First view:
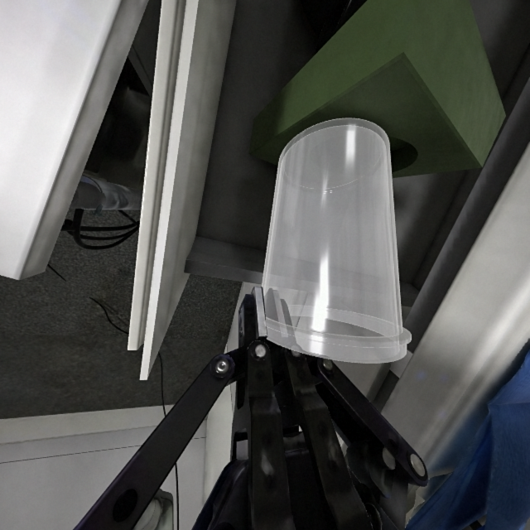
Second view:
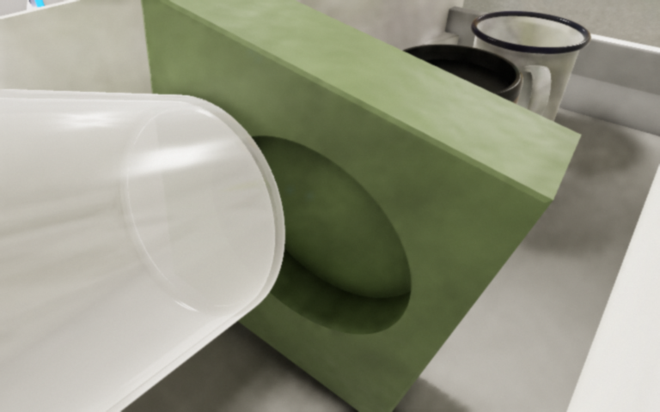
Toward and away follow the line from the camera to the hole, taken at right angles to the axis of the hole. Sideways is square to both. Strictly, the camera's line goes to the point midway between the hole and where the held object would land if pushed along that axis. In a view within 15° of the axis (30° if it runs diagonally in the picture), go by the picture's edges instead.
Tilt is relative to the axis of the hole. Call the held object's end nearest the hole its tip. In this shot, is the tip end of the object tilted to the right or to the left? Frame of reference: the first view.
It's tilted to the left.

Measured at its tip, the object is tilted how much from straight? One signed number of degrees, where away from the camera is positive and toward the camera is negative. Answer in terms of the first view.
+16°

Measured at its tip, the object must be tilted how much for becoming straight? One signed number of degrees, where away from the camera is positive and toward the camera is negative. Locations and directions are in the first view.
-16°

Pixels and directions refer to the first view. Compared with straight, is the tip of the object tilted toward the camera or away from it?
The tip is tilted 16° away from the camera.

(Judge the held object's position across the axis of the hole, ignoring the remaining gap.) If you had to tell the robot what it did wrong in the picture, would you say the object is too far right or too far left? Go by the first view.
I'd say it's too far left.

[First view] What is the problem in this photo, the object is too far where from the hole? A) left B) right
A

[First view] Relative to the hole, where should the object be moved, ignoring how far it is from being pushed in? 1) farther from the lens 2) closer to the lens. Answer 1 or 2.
1
